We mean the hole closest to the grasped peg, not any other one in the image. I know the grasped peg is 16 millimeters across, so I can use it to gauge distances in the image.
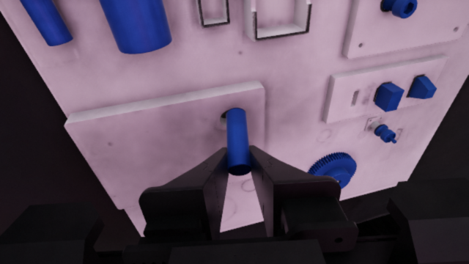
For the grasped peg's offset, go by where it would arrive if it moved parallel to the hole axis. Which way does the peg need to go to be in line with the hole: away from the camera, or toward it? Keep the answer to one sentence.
It needs to go away from the camera.

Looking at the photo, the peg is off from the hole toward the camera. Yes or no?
Yes

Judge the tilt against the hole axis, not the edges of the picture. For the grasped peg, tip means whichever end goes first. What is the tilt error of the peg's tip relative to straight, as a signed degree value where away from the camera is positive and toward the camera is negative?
-11°

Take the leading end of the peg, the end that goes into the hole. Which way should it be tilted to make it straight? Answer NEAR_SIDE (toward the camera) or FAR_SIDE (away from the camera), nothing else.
FAR_SIDE

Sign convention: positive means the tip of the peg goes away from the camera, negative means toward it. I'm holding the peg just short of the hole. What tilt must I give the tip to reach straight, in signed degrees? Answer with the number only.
11

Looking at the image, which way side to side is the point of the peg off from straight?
Right

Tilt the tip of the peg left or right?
Left

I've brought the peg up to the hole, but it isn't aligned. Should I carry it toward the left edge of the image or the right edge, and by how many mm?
The left edge, 6 mm

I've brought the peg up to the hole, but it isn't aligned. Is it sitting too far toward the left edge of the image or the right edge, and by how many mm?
The right edge, 6 mm
